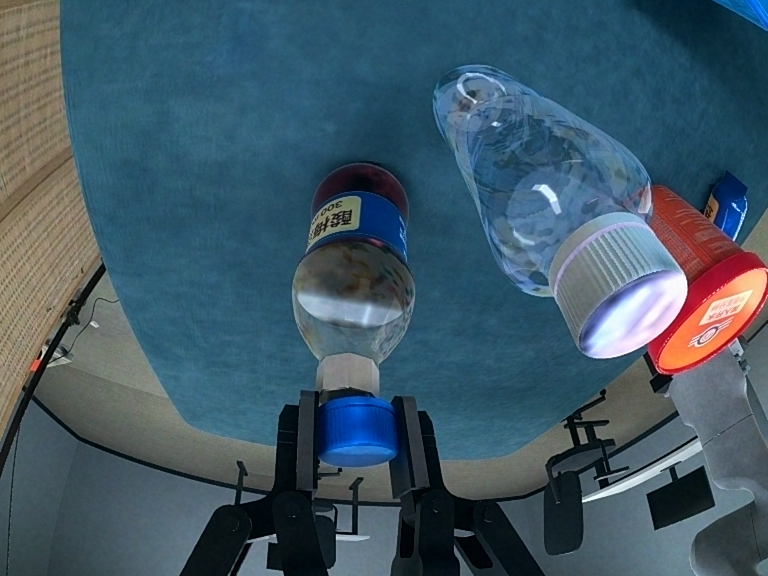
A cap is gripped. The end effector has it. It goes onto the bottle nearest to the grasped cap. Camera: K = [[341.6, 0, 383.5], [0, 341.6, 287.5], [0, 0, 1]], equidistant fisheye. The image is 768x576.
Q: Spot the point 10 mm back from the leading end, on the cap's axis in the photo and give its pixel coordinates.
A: [356, 437]

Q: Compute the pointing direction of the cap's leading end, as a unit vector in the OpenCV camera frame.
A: [-0.10, -0.70, 0.71]

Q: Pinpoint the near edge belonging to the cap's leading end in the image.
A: [356, 395]

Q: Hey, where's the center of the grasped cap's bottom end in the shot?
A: [354, 414]

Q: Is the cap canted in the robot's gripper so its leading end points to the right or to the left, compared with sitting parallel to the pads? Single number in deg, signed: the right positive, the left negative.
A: -1

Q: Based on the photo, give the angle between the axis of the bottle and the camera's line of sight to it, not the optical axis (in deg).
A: 64

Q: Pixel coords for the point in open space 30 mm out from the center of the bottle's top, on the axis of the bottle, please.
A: [342, 476]

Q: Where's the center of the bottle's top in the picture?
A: [346, 401]

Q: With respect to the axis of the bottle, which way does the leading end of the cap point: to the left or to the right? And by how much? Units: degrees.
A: 5° left

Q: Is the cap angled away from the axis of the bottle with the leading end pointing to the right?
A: no

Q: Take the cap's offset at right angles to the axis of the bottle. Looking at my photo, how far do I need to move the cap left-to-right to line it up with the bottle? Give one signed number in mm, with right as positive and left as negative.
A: -3.4 mm

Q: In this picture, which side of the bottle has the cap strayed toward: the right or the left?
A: It has strayed toward the right.

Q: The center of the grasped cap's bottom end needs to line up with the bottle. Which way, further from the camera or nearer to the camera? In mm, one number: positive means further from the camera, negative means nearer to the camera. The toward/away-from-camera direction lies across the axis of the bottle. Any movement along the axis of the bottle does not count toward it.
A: -2.2

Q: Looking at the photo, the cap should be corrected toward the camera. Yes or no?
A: Yes

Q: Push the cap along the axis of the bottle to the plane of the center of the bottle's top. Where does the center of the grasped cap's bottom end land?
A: [355, 404]

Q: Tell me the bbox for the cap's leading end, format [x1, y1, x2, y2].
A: [314, 395, 394, 428]
